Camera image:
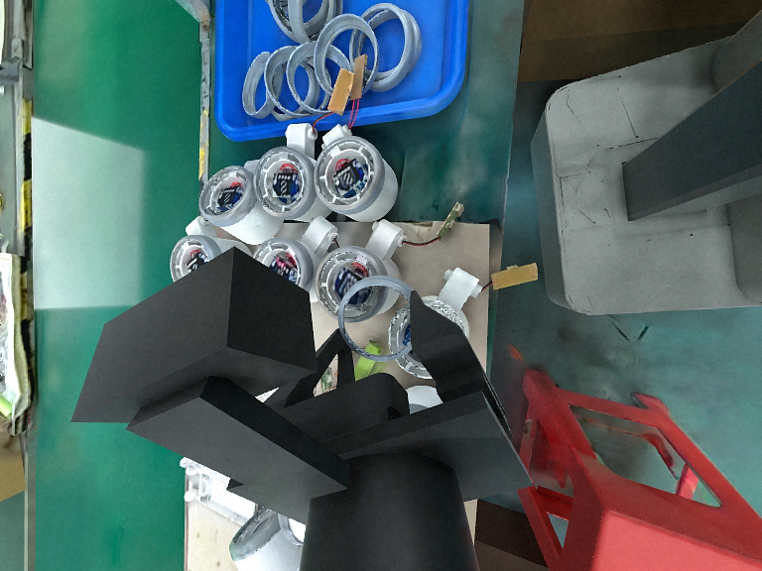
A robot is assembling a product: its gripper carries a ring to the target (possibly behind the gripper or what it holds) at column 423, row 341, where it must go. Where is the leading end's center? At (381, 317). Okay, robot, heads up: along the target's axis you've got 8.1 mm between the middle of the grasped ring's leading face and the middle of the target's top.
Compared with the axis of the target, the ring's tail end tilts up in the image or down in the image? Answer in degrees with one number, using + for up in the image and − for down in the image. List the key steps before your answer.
Leading end at (381, 317)
10 mm back along its center line: (378, 321)
If it were straight, that would be at (376, 319)
The difference has a component of 1.8 px down in the image
At about 1.48 px/mm, that's 1.8 / 1.48 = 1.2 mm
Its tail end leans asin(1.2 / 10) = 7° that way, so its leading end points up in the image
So: -7

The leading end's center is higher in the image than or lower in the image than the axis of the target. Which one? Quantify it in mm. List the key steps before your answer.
Leading end at (381, 317), target at (423, 341)
Gap along the axis ≈ 8.1 mm
Pushed straight on, it lands at (384, 315)
Its miss has a component of 23.4 px up in the image
Scale that way ≈ 1.38 px/mm
Offset = 23.4 / 1.38 = 17.0 mm
So: higher, 17.0 mm
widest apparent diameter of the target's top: 76 px
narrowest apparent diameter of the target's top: 70 px
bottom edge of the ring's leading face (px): (382, 357)
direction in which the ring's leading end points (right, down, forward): [0.19, -0.16, 0.97]
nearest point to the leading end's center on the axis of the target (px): (421, 344)
